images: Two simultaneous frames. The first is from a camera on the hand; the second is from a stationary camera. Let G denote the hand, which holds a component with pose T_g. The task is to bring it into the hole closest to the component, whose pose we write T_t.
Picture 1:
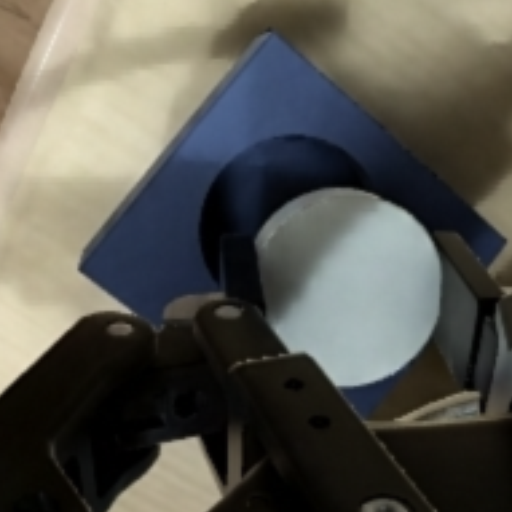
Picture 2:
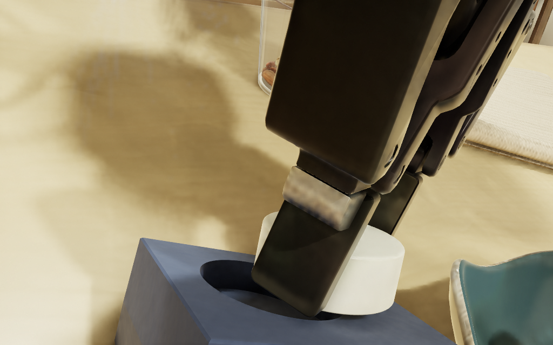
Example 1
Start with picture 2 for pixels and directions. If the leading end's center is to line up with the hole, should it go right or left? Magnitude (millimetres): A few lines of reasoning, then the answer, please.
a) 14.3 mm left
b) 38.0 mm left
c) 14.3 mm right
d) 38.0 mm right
Leading end at [322, 283], hole at [272, 287]
Gap along the axis ≈ 4.4 mm
Pushed straight in, it lands at [318, 296]
Its miss has a component of 46.8 px right
Scale that way ≈ 3.28 px/mm
Offset = 46.8 / 3.28 = 14.3 mm
Answer: a
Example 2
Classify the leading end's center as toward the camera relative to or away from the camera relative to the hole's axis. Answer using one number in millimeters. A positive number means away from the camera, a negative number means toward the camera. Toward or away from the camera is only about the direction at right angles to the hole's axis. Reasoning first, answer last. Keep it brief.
Picture 2: leading end at [322, 283], hole at [272, 287]
Picture 1: leading end at [336, 278], hole at [293, 229]
Let g be the gap along the axis, d the offset away from picture 2's camera, and s the offset to the right in picture 2
s ≈ 14.3 mm
In picture 2 it looks 5.7 mm out along the axis: 0.96 g + 0.28 d - 0.01 s = 5.7
In picture 1 it looks 2.9 mm across the axis (down is positive): -0.84 d + 0.54 s = 2.9
Solving: g = 4.4 mm, d = 5.7 mm
Answer: 5.7
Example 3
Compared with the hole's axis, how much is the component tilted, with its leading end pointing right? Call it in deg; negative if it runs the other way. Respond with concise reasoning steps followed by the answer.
Leading end at [322, 283]
10 mm back along its center line: [329, 252]
If it were straight, that would be at [331, 252]
The difference has a component of 2.6 px left
At about 3.28 px/mm, that's 2.6 / 3.28 = 0.8 mm
Its rear end leans asin(0.8 / 10) = 5° that way, so its leading end points right
Answer: 5
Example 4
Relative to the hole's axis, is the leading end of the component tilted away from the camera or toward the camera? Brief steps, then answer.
Leading end at [322, 283]
10 mm back along its center line: [329, 252]
If it were straight, that would be at [331, 252]
The difference has a component of 0.6 px toward the camera
At about 0.67 px/mm, that's 0.6 / 0.67 = 0.9 mm
Its rear end leans asin(0.9 / 10) = 5° that way, so its leading end points away from the camera
Answer: away
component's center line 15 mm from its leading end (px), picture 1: [348, 292]
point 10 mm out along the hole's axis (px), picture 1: [303, 236]
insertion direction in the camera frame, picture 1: [-0.15, -0.07, 0.99]
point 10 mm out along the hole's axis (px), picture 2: [281, 256]
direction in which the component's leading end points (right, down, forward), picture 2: [-0.18, 0.97, 0.18]
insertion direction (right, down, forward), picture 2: [-0.27, 0.96, 0.10]
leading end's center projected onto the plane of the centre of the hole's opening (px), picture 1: [331, 274]
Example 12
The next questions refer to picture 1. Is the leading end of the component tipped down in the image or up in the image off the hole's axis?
down
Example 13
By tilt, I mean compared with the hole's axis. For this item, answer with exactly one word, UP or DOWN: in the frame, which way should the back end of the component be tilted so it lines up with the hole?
DOWN
